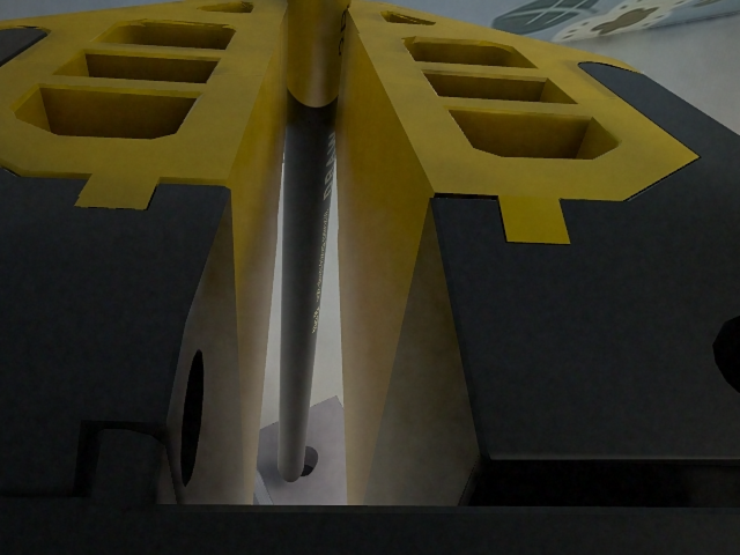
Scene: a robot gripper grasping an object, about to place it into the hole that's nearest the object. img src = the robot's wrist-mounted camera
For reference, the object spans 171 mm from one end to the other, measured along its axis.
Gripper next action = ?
Move the object 3.1 mm right and 4.5 mm to the far side. Then push it straight in.
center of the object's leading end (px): (290, 469)
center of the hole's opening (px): (302, 460)
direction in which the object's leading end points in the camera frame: [-0.10, 0.53, 0.84]
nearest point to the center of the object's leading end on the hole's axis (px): (302, 454)
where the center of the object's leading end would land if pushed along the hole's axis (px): (290, 474)
